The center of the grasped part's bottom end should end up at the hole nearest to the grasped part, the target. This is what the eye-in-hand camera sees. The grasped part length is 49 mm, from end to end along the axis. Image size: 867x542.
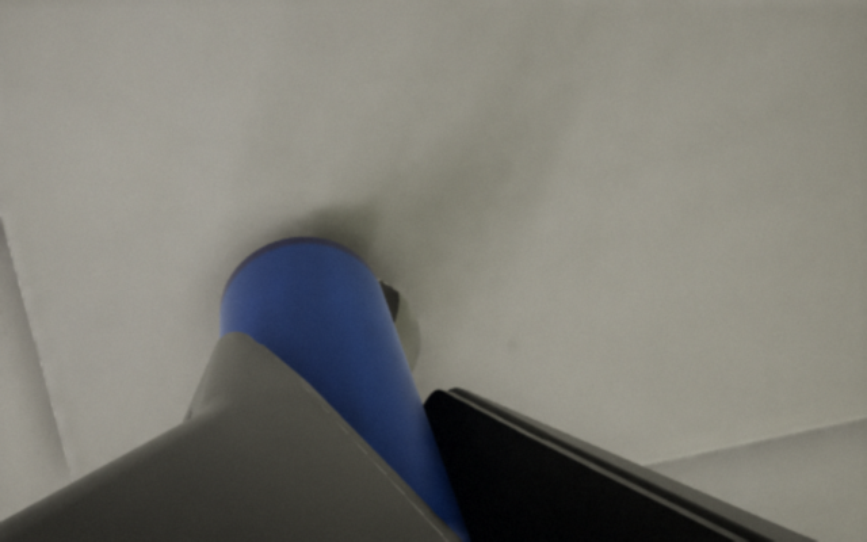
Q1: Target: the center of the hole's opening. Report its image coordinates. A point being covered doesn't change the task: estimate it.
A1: (346, 346)

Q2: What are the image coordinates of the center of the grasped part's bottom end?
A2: (302, 310)

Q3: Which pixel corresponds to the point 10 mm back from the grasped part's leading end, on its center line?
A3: (310, 358)

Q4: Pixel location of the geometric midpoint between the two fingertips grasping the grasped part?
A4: (321, 400)

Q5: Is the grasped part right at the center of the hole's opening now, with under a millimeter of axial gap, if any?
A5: No

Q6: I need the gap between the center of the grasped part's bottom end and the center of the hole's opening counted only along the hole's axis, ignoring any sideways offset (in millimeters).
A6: 10.3

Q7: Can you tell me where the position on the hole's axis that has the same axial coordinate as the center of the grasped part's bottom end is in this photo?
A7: (358, 385)

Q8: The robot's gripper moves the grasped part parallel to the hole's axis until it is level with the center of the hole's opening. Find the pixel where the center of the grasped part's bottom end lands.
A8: (294, 276)

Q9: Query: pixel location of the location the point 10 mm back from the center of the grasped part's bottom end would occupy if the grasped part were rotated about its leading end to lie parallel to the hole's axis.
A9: (312, 350)

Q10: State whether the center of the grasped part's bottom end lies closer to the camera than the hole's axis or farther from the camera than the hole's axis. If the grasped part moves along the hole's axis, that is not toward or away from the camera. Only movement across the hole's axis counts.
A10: Closer

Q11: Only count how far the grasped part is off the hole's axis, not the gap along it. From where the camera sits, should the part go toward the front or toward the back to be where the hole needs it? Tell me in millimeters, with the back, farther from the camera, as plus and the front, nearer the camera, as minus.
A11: +9.5 mm

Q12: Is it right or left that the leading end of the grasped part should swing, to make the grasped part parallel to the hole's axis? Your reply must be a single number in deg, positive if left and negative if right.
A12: 1.9

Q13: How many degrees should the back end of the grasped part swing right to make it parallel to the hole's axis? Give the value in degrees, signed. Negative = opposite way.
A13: 1.9

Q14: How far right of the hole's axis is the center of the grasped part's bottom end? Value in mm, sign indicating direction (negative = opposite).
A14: -3.3

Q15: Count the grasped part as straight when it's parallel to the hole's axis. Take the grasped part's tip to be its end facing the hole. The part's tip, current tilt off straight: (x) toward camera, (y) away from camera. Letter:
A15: x

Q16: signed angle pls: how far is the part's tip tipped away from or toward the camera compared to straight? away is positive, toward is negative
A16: -4.4°
